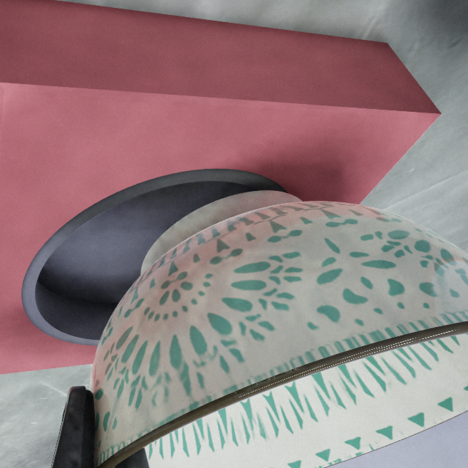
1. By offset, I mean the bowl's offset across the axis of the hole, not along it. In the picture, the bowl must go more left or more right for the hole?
More left
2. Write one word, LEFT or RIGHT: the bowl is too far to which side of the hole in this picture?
RIGHT
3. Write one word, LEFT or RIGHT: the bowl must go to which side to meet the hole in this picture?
LEFT
